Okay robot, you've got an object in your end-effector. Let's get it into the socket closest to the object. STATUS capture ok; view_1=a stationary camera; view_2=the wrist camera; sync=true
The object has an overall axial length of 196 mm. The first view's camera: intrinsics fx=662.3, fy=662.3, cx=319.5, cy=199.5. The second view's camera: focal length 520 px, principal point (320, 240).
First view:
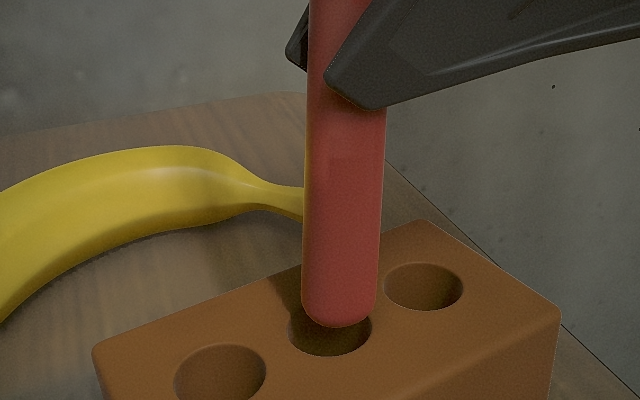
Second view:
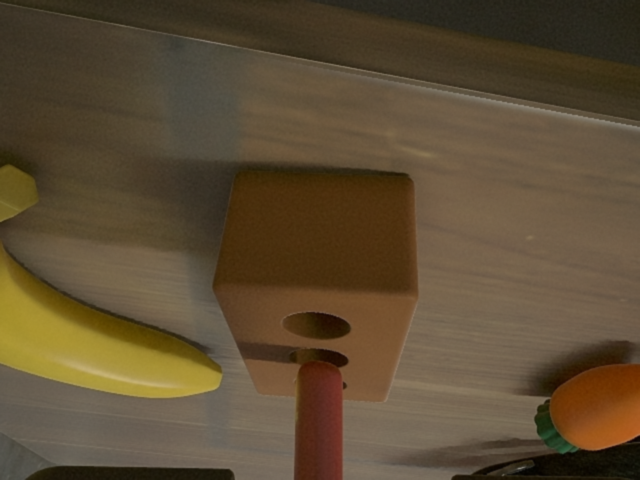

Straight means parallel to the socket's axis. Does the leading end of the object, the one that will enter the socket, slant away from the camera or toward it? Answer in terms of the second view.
away
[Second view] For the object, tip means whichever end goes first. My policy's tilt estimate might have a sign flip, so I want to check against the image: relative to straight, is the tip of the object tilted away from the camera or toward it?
The tip is tilted away from the camera.
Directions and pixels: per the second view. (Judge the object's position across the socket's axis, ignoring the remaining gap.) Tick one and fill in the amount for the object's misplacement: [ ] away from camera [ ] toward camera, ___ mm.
Toward camera, 2 mm
